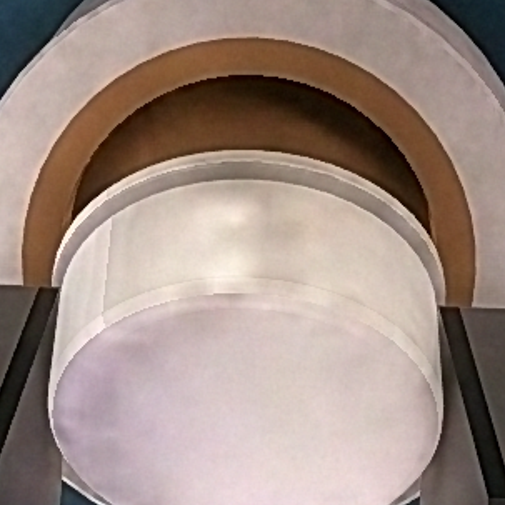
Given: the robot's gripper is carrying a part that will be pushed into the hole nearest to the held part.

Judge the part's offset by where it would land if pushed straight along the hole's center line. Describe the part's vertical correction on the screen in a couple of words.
Move it down
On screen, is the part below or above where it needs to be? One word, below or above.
above
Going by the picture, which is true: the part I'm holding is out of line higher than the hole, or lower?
higher
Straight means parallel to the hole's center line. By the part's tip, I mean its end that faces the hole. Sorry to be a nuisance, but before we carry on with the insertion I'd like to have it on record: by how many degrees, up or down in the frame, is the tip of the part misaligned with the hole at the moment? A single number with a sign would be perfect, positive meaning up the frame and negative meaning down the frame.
+34°
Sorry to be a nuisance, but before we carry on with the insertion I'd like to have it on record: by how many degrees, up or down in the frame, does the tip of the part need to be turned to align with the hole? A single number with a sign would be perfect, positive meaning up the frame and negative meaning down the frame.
-34°
